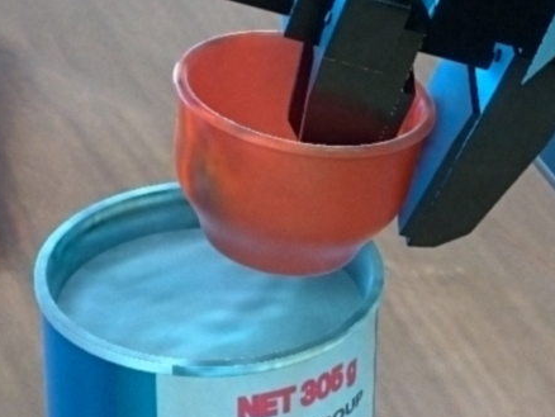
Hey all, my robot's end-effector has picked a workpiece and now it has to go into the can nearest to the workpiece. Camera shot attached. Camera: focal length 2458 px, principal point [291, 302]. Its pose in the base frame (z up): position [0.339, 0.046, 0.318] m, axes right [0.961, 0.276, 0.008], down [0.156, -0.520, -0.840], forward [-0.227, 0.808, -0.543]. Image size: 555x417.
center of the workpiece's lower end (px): [278, 242]
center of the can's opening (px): [209, 267]
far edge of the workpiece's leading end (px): [276, 205]
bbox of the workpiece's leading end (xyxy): [201, 203, 355, 283]
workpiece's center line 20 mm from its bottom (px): [295, 146]
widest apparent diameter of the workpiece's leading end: 156 px
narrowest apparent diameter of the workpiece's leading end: 75 px
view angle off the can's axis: 58°
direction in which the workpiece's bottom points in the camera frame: [-0.16, 0.85, 0.50]
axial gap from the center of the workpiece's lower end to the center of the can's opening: 3 mm
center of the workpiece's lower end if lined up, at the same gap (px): [209, 251]
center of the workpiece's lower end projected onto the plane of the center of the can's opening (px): [278, 257]
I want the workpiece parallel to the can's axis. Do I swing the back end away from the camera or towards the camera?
towards
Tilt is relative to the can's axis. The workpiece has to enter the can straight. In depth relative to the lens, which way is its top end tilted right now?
Away from the lens
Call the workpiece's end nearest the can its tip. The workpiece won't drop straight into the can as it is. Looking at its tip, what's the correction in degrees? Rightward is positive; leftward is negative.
+9°
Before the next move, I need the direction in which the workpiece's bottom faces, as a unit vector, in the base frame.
[-0.13, -0.08, -0.99]
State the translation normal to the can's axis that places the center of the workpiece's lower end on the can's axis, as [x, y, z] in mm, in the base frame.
[-11.1, -6.8, 0.0]
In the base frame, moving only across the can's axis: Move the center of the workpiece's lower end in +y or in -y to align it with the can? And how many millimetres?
7 mm -y
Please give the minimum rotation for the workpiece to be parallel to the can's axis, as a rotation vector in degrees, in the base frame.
[4, -8, 0]
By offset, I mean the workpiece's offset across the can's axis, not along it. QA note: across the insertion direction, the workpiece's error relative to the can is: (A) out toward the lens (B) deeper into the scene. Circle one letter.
B
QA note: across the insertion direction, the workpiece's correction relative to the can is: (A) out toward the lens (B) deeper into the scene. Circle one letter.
A
